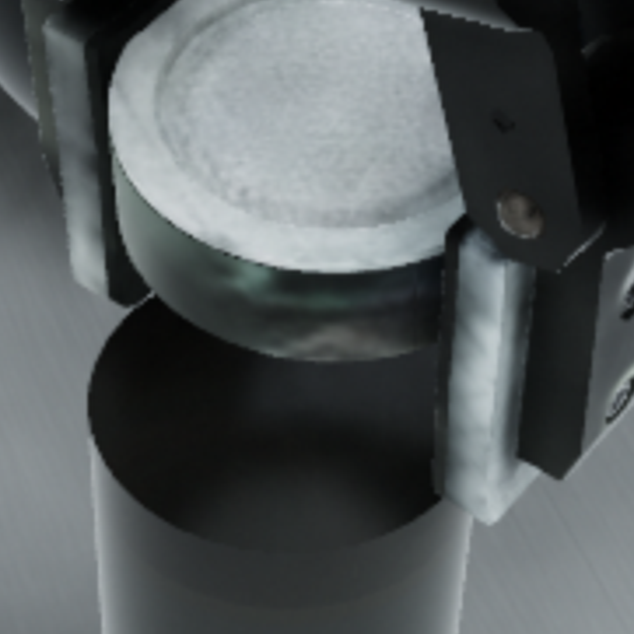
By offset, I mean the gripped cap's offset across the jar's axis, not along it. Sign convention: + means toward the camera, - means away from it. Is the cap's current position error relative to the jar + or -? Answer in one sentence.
The error is -.
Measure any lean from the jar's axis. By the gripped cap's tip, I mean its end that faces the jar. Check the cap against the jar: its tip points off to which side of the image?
Right
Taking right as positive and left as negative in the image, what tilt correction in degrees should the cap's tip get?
-2°
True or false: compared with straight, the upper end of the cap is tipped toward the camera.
True
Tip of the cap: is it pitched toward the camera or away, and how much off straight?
Away, 3°
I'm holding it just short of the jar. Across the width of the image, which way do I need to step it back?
To the left.
